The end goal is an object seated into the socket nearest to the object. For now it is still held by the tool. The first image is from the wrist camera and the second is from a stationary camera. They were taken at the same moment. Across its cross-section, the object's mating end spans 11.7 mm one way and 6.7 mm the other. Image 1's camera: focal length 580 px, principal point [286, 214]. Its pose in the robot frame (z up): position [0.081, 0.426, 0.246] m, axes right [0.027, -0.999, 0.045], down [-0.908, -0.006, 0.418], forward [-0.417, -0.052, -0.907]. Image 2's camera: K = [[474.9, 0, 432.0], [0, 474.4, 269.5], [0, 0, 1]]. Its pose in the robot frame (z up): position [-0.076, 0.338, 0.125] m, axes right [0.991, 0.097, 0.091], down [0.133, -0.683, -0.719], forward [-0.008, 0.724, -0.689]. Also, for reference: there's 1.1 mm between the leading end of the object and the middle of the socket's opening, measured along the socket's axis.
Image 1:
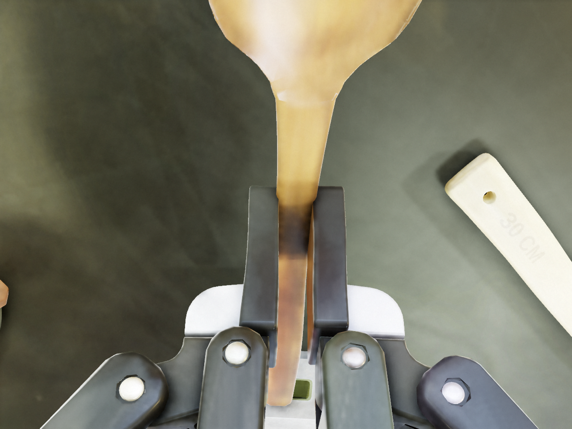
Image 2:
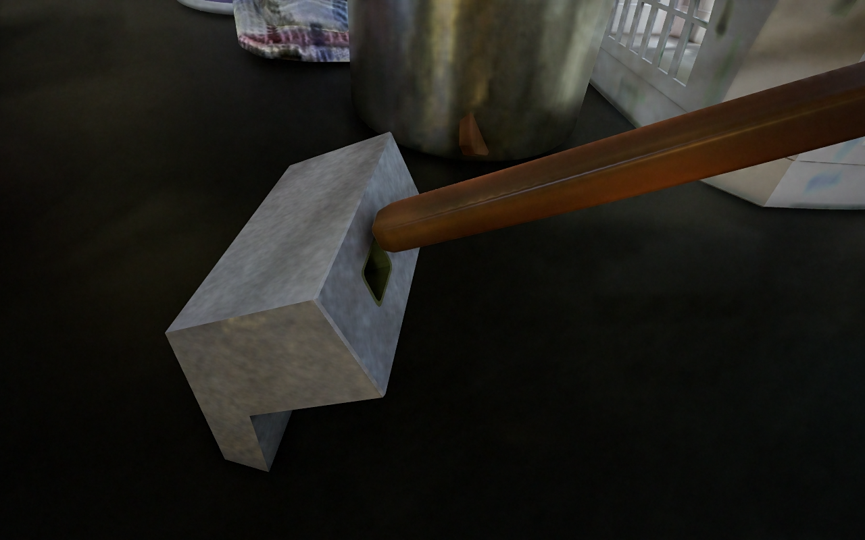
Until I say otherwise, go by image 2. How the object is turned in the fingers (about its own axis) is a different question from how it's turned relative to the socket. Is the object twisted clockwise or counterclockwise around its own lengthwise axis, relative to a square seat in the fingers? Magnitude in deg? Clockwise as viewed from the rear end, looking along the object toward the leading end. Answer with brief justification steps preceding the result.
Across its leading end, its midline runs from [372, 219] to [384, 241]
Square in the fingers, that would run from [372, 219] to [384, 241]
So it's rolled about 0°
Answer: 0°
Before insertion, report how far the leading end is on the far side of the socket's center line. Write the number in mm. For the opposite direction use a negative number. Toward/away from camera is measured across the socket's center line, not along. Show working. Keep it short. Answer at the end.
Image 2: leading end at [378, 230], socket at [377, 269]
Image 1: leading end at [278, 399], socket at [294, 389]
Let g be the gap along the axis, d the offset away from image 2's camera, and s the offset downward in image 2
s ≈ -8.0 mm
In image 2 it looks 2.0 mm out along the axis: 0.91 g + 0.42 d + 0.02 s = 2.0
In image 1 it looks -6.0 mm across the axis (right is positive): -0.9 d + 0.43 s = -6.0
Solving: g = 1.1 mm, d = 2.8 mm
Answer: 2.8
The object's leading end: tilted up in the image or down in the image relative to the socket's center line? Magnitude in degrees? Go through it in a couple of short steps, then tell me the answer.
Leading end at [378, 230]
50 mm back along its center line: [623, 168]
If it were straight, that would be at [623, 165]
The difference has a component of 3.1 px down in the image
At about 5.54 px/mm, that's 3.1 / 5.54 = 0.6 mm
Its rear end leans asin(0.6 / 50) = 1° that way, so its leading end points up in the image
Answer: up, 1°
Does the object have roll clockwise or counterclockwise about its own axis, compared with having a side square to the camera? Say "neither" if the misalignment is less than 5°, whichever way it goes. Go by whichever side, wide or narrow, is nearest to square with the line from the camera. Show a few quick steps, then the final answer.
Across its leading end, its midline runs from [372, 219] to [384, 241]
Square to the camera, that would run from [374, 216] to [382, 244]
So it's rolled about 32° counterclockwise
Answer: counterclockwise
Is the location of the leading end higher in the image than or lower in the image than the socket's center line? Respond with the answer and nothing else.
higher
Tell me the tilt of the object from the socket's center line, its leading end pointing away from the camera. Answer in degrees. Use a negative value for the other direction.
0
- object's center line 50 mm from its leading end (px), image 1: [283, 344]
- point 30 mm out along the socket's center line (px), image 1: [298, 359]
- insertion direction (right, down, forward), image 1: [-0.04, 0.62, 0.78]
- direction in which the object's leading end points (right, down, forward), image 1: [-0.04, 0.63, 0.78]
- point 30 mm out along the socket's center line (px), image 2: [517, 236]
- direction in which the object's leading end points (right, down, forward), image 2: [-0.93, 0.20, 0.31]
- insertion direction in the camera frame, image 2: [-0.92, 0.21, 0.32]
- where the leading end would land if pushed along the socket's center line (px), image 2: [373, 232]
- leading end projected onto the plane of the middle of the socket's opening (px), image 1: [278, 400]
